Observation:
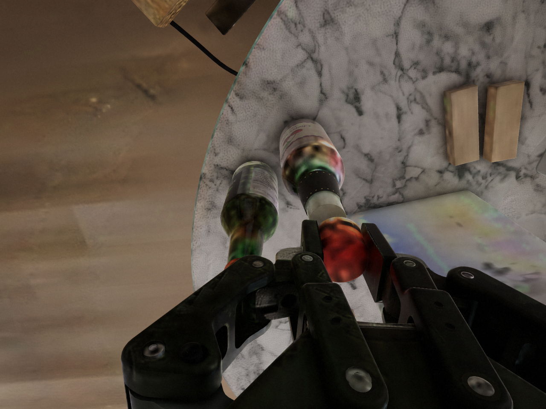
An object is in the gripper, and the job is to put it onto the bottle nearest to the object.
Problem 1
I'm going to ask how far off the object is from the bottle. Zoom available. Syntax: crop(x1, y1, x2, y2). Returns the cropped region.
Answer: crop(280, 170, 380, 270)
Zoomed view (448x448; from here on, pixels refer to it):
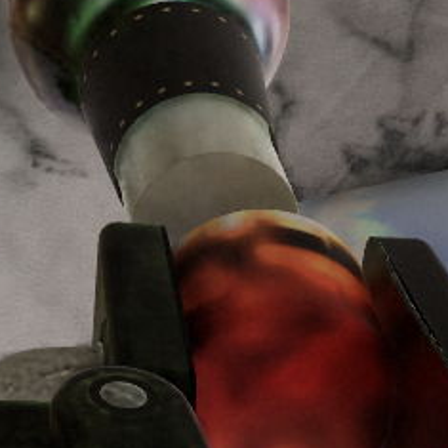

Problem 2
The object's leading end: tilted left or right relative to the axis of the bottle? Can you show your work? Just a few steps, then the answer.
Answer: Leading end at (255, 306)
10 mm back along its center line: (267, 353)
If it were straight, that would be at (271, 355)
The difference has a component of 3.2 px left
At about 9.44 px/mm, that's 3.2 / 9.44 = 0.3 mm
Its tail end leans asin(0.3 / 10) = 2° that way, so its leading end points right
Final answer: Right

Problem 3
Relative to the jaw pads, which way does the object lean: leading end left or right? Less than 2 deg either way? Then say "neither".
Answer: neither

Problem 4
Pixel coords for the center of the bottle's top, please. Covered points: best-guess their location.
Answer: (215, 228)

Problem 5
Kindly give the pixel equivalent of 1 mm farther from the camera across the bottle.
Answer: 6.9

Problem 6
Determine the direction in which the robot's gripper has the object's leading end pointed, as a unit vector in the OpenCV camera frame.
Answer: [0.04, -0.41, 0.91]

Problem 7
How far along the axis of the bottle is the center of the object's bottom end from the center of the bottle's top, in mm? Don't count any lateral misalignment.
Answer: 20.0 mm

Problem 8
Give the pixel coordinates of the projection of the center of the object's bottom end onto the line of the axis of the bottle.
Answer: (241, 311)

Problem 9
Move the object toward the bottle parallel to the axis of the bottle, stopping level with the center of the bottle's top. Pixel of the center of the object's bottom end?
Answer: (227, 223)

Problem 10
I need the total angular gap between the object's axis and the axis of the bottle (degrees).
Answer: 2 deg
